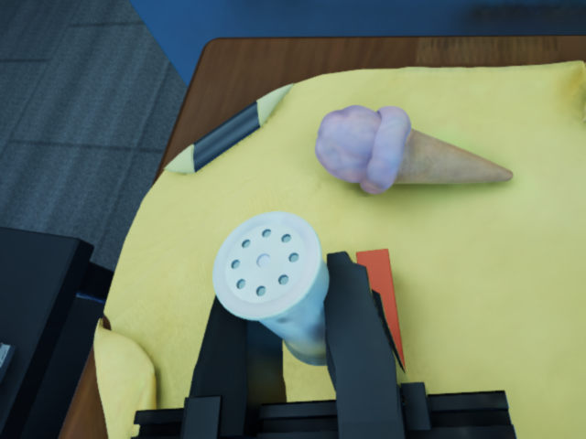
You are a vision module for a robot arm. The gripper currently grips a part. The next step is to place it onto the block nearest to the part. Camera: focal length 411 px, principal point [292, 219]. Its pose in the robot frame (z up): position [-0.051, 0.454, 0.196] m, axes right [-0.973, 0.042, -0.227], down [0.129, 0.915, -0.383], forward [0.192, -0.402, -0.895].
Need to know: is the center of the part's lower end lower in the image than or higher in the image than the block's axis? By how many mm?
higher, 11 mm
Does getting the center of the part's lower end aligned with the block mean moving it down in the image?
yes
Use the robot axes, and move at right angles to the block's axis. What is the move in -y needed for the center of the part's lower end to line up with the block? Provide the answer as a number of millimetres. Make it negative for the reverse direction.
-12
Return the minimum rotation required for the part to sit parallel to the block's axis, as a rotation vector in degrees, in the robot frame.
[-9, -7, 0]
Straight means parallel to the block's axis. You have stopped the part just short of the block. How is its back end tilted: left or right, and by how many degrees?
Left, 7°
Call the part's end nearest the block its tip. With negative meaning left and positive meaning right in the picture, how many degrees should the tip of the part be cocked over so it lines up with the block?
-7°
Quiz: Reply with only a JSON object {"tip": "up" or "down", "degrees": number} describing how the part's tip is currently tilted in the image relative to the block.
{"tip": "down", "degrees": 9}
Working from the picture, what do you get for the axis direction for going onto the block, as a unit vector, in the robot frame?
[0.00, 0.00, -1.00]
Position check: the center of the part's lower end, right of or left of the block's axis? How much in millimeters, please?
left, 20 mm
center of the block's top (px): [385, 359]
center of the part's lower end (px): [322, 321]
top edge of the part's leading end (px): [322, 281]
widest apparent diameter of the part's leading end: 88 px
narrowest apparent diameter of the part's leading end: 81 px
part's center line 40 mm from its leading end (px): [278, 276]
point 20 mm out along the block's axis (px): [384, 354]
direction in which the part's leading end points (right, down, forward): [0.35, 0.50, 0.79]
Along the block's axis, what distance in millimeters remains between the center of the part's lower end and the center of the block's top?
Hard to tell from nearly end-on: probably 17 to 35 mm. A side view would settle it.
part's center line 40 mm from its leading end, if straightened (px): [296, 296]
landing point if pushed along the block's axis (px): [332, 331]
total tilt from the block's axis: 11°
